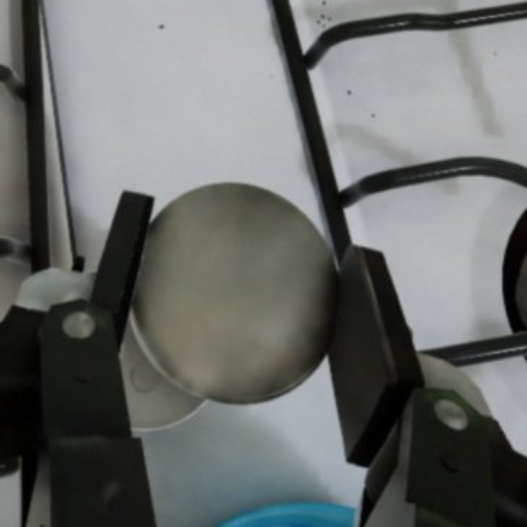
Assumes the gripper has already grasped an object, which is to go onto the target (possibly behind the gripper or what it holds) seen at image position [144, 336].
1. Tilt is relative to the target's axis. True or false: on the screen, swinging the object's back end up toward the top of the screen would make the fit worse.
True
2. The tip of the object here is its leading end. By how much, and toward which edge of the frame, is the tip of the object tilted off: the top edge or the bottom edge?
3° toward the bottom edge
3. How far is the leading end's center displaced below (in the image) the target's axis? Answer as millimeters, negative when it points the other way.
-9.2
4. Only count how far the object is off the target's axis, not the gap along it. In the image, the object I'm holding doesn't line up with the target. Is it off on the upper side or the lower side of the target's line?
upper
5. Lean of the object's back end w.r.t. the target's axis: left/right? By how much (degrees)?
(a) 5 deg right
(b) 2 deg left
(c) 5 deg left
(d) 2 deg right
a
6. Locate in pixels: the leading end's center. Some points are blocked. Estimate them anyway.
[224, 292]
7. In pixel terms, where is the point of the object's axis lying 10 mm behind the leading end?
[233, 288]
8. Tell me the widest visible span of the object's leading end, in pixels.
208 px
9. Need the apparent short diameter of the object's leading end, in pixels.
192 px
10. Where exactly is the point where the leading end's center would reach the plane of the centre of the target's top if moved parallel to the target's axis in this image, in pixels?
[222, 294]
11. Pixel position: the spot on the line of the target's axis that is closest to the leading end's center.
[143, 336]
